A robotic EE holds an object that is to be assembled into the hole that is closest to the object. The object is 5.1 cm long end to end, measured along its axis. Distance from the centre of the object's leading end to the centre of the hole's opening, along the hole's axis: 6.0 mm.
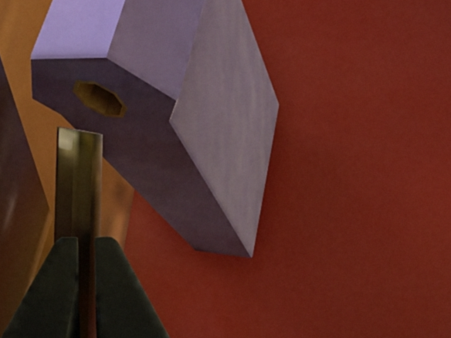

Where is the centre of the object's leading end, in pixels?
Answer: (80, 127)
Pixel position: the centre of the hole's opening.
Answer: (99, 99)
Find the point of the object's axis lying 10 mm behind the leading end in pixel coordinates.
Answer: (78, 189)
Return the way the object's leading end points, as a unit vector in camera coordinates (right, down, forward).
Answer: [0.02, -0.99, 0.11]
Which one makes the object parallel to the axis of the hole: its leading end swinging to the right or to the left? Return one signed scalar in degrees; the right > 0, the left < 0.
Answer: 17.0
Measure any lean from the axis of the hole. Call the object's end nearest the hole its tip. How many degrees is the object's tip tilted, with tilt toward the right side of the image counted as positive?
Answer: -17.0°
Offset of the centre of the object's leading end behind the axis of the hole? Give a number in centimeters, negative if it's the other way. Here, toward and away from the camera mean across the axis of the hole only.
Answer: -0.01
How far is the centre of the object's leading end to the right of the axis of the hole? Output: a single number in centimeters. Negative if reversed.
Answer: -0.17
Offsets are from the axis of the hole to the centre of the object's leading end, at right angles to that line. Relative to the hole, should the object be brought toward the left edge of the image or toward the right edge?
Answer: It should be brought toward the right edge.
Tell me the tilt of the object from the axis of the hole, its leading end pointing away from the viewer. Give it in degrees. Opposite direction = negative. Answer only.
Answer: -23.5
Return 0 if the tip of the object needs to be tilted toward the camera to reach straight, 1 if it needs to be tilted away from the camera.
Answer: 1
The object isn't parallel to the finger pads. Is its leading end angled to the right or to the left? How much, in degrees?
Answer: Right, 2.5 deg
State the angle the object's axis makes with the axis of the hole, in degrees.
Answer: 28.7 deg
